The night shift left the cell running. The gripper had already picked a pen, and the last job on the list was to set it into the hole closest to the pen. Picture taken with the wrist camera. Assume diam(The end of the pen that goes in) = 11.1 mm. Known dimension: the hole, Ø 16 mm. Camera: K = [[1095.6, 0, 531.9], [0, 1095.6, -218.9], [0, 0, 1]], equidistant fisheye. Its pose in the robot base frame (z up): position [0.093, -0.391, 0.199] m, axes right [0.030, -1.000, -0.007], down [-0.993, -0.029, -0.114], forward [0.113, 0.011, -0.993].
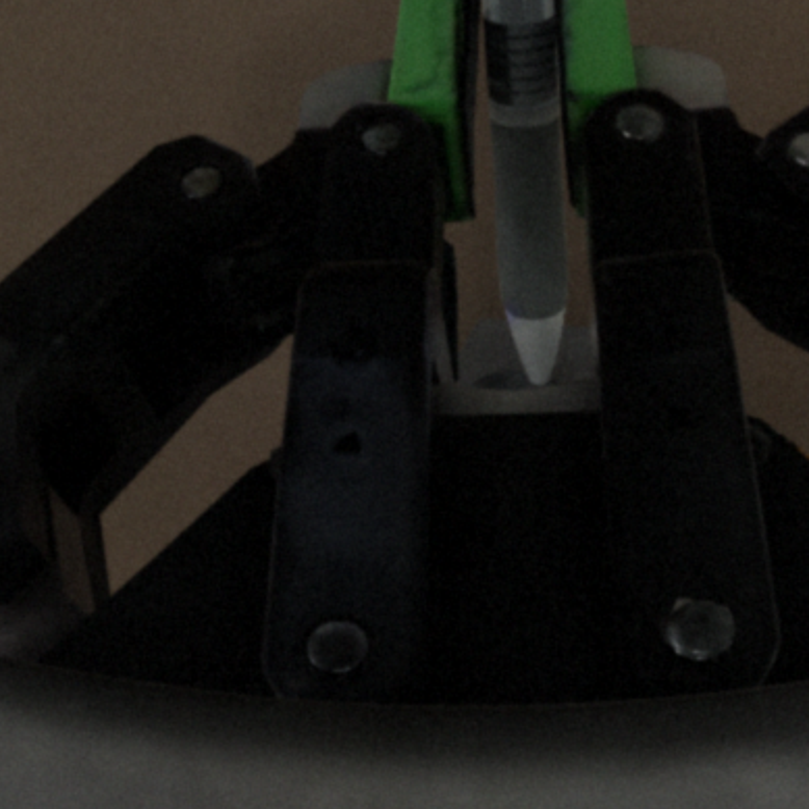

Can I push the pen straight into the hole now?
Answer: Not yet. Move the pen 5 mm left and 4 mm towards the camera. Then guide it straight in.
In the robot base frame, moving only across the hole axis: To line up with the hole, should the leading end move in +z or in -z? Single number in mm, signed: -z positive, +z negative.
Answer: -4
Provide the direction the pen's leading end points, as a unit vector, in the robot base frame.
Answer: [-0.97, -0.07, -0.24]
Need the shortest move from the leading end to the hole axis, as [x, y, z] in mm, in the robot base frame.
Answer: [-1.3, 4.4, 4.3]
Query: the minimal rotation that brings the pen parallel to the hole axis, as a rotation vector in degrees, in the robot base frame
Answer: [0, 1, 0]
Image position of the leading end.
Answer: (539, 379)
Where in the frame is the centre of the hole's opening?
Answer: (512, 397)
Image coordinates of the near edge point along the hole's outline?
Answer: (513, 427)
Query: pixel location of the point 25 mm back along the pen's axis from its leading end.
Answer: (532, 256)
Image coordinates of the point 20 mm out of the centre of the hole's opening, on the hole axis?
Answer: (504, 299)
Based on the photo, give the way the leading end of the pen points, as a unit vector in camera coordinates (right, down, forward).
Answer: [0.05, 0.99, 0.12]
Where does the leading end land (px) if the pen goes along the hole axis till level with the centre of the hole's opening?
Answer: (539, 381)
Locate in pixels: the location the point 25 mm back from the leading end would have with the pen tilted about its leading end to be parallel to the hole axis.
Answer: (531, 255)
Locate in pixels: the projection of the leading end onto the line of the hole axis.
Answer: (511, 395)
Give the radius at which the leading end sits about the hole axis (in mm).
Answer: 6
